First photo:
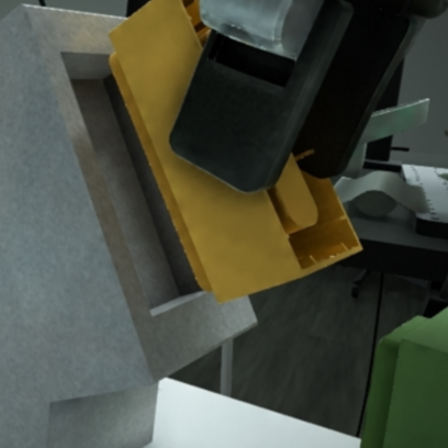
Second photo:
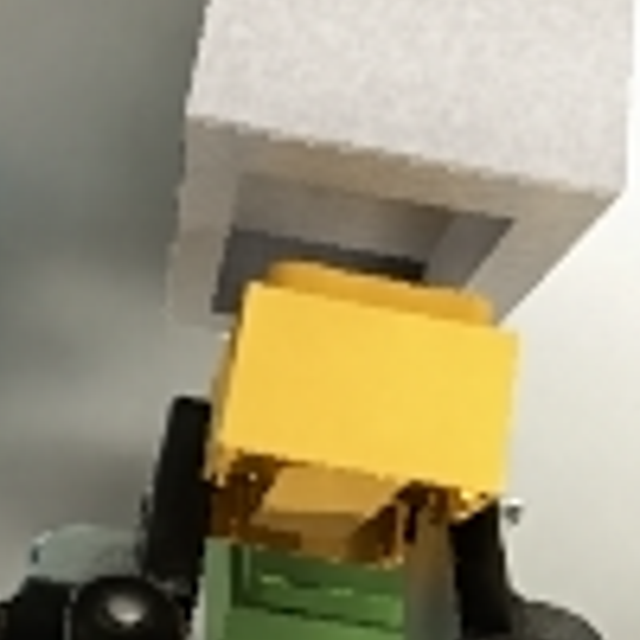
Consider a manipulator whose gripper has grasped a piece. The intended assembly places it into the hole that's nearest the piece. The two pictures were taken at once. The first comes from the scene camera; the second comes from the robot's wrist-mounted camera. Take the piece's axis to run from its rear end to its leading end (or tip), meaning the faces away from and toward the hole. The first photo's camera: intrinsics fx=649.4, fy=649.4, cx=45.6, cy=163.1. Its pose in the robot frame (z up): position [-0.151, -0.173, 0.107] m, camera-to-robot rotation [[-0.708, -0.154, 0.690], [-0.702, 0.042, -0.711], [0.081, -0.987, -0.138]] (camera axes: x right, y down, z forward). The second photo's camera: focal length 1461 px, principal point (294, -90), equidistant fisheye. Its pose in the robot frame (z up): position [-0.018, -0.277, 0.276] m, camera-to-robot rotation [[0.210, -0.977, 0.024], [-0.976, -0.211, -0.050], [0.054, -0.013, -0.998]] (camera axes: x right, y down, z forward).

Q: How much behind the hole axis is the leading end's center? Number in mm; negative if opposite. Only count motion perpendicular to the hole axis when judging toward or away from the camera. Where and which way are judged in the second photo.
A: 2.2
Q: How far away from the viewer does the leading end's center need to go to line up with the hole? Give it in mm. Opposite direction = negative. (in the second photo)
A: -2.2
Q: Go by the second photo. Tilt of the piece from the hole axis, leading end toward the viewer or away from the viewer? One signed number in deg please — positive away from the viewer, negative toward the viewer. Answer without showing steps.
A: 3
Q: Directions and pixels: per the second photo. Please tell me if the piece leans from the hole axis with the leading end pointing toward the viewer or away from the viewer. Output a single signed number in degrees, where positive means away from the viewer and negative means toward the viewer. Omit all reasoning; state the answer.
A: 3
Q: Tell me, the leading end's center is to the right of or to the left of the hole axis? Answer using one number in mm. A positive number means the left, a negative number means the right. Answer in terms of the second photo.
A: -1.8
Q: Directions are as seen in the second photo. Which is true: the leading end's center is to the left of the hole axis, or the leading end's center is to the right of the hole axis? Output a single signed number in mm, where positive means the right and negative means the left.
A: 1.8
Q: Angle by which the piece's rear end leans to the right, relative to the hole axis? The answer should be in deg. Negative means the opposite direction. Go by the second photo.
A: 0
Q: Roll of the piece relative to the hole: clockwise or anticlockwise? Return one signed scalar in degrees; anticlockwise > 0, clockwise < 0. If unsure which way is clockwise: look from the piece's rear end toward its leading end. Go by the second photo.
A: -1
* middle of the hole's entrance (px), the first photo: (145, 172)
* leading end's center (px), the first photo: (183, 165)
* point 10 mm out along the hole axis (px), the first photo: (177, 157)
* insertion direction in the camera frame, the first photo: [-0.66, 0.35, 0.67]
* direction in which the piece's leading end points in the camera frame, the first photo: [-0.63, 0.40, 0.66]
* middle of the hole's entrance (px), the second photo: (342, 273)
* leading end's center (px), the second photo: (344, 346)
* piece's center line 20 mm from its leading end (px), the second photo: (321, 490)
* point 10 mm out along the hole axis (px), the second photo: (331, 343)
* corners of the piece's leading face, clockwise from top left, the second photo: (274, 254), (497, 297), (397, 414), (226, 382)
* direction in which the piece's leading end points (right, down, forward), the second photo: [0.16, -0.81, 0.56]
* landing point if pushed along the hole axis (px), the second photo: (354, 279)
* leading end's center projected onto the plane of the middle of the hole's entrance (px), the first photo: (152, 178)
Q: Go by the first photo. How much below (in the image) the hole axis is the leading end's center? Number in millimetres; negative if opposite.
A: 2.2
